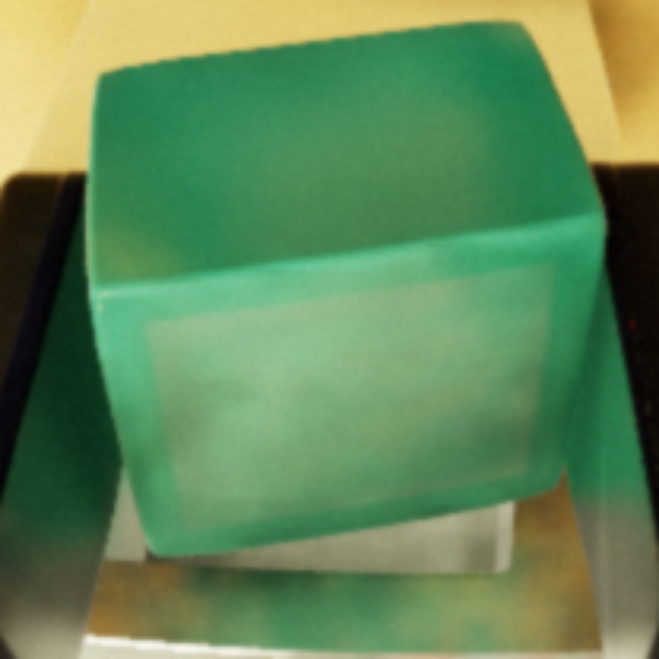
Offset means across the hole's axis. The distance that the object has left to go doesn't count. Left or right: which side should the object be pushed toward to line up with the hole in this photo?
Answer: left

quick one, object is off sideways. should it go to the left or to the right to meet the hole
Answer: to the left

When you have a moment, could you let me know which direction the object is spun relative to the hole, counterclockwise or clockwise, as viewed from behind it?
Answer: Counterclockwise

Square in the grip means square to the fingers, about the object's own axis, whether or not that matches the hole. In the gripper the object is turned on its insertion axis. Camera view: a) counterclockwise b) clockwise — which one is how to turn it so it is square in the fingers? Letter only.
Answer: b

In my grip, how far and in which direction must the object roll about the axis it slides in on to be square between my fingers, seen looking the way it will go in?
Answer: 12° clockwise
